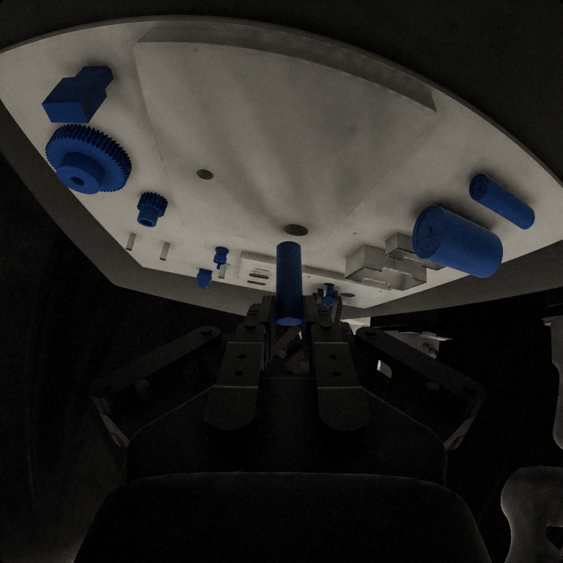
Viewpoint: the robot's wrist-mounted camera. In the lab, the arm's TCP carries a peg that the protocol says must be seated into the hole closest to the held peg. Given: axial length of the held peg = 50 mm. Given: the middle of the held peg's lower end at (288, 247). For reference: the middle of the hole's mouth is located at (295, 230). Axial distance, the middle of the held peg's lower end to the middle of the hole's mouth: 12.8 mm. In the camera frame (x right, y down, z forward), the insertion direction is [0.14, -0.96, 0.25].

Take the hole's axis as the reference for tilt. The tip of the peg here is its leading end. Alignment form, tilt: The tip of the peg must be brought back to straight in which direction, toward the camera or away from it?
The tip must be brought back 10.4° toward the camera.

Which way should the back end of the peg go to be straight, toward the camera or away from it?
Away from the camera, by 10.4°.

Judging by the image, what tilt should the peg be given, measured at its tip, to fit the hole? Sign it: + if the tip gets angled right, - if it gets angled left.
7.6°

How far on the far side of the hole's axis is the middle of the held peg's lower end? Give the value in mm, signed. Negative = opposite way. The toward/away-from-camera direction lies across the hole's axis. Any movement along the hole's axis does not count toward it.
0.2
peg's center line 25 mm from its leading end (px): (288, 282)
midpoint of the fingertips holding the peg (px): (288, 315)
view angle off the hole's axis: 64.2°
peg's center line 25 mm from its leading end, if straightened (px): (283, 284)
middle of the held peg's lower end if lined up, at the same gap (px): (293, 248)
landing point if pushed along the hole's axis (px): (291, 229)
